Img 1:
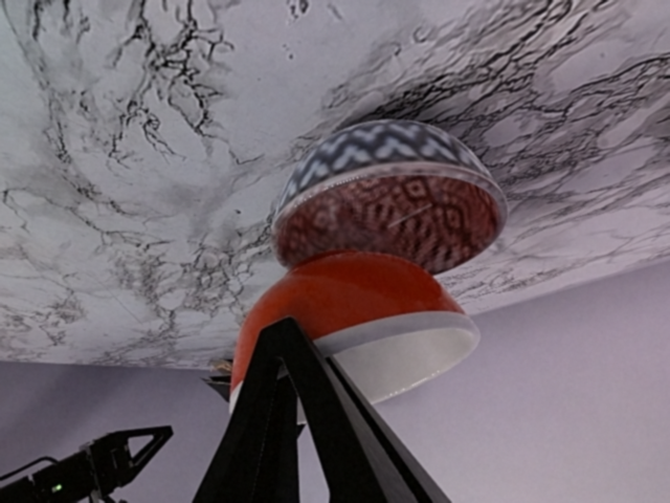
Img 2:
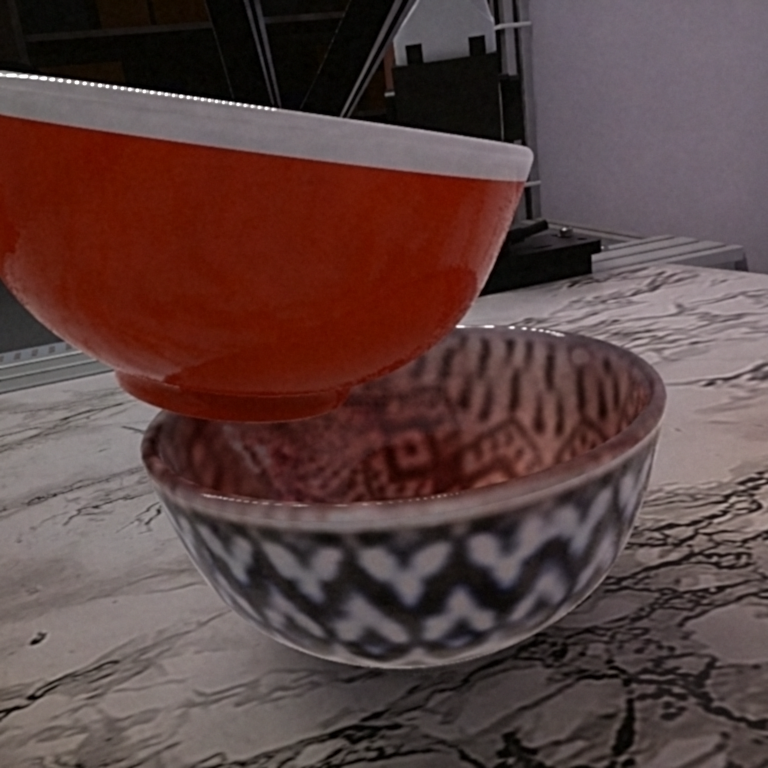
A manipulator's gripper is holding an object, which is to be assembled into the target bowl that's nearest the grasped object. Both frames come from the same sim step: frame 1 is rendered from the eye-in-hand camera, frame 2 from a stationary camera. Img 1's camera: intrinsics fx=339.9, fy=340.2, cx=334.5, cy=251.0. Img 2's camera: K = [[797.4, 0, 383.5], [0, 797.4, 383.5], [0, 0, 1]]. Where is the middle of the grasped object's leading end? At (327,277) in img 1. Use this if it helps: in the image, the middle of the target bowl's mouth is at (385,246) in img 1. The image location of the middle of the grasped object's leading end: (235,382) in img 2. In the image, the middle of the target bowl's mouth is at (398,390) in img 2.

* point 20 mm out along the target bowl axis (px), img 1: (391,281)
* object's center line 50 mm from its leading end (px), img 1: (354,363)
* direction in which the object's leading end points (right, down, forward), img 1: [-0.27, -0.79, 0.56]
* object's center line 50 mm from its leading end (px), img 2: (253,162)
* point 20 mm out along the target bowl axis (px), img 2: (388,308)
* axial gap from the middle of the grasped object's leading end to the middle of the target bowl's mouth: 7.2 mm
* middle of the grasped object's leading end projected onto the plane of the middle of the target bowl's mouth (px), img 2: (240,410)
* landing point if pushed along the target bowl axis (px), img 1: (326,266)
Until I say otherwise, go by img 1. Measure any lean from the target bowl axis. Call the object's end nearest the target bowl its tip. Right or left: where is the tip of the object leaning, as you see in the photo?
left
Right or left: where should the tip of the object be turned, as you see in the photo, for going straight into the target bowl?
right
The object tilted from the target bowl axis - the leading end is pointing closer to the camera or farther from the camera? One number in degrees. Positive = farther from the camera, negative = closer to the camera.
7
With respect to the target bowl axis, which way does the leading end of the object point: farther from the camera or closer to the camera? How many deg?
farther, 7 degrees
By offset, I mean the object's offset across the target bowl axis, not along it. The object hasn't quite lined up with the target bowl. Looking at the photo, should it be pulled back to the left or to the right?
It should be pulled back to the right.
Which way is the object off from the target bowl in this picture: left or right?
left
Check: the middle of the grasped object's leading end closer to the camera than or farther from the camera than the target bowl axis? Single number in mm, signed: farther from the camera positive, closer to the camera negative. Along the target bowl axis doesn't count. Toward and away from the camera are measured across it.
16.9
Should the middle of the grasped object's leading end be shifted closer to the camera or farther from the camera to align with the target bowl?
closer
